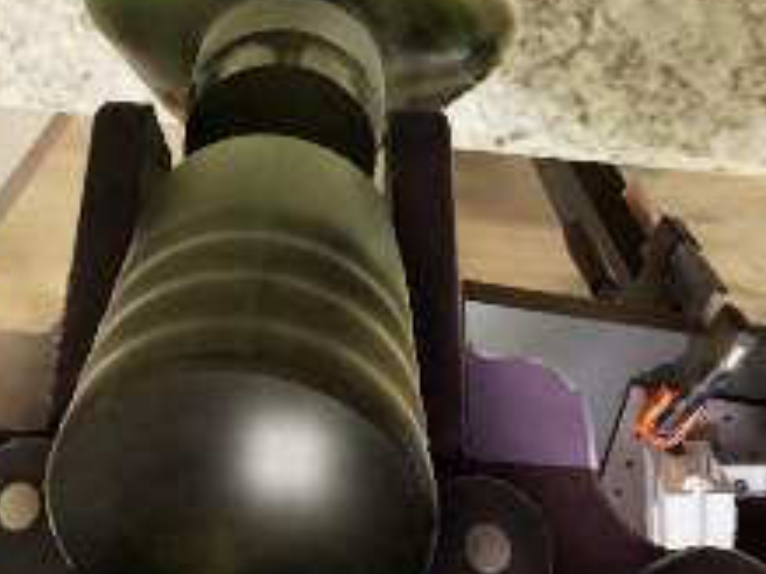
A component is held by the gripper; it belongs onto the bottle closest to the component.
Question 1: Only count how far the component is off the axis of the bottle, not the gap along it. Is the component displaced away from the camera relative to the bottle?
Yes
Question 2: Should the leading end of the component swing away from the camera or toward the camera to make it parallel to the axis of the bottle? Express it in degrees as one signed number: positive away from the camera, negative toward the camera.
-1
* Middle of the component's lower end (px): (268, 253)
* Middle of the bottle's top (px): (278, 154)
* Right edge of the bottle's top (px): (377, 168)
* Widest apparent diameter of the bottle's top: 196 px
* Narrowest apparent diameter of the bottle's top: 175 px
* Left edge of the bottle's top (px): (181, 141)
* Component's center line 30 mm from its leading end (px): (245, 447)
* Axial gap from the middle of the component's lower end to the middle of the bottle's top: 22.2 mm
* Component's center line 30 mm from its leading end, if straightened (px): (243, 450)
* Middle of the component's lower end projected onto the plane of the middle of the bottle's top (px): (279, 166)
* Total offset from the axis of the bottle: 1.8 mm
